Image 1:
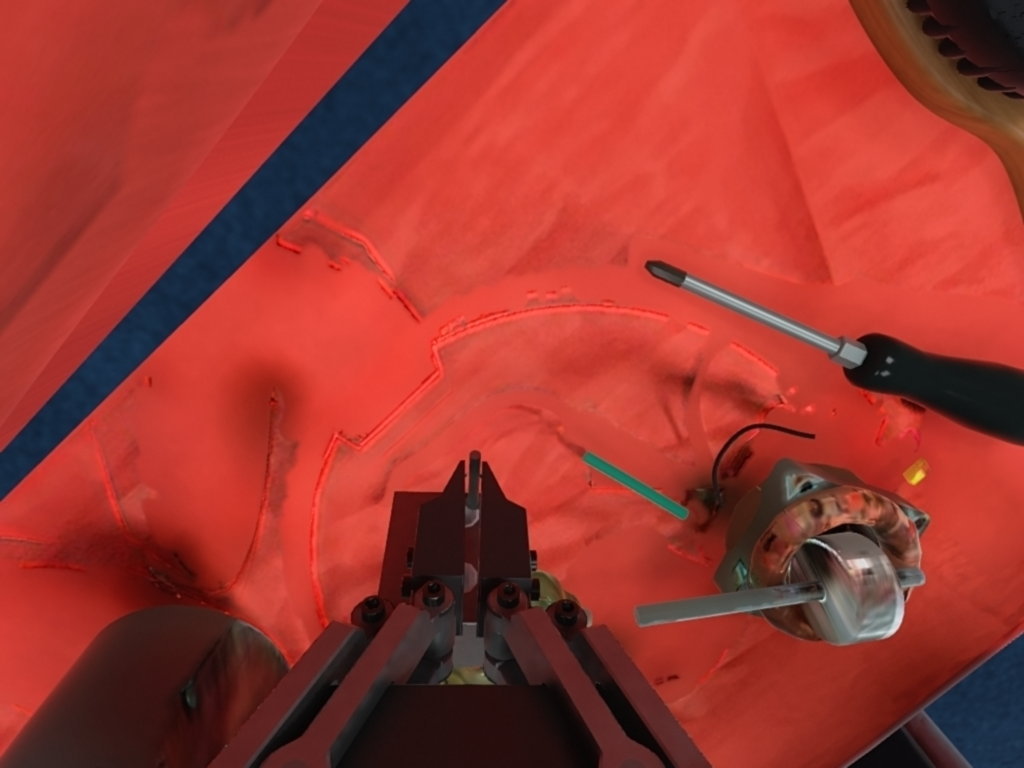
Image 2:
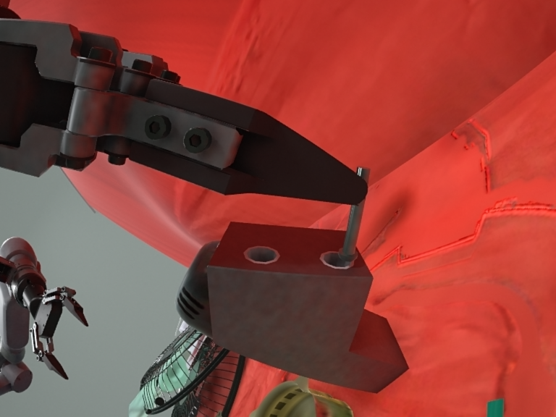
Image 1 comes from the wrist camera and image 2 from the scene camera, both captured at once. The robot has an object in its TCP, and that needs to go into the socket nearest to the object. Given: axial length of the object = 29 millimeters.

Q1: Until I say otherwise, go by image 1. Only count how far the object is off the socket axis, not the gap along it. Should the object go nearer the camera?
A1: Yes

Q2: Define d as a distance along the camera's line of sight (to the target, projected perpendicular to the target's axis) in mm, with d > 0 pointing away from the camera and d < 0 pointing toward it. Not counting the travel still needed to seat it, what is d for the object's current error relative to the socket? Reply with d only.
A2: 2

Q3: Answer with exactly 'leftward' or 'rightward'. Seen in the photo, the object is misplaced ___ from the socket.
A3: rightward

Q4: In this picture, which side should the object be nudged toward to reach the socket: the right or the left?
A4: It should be nudged toward the left.

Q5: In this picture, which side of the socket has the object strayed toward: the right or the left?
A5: It has strayed toward the right.
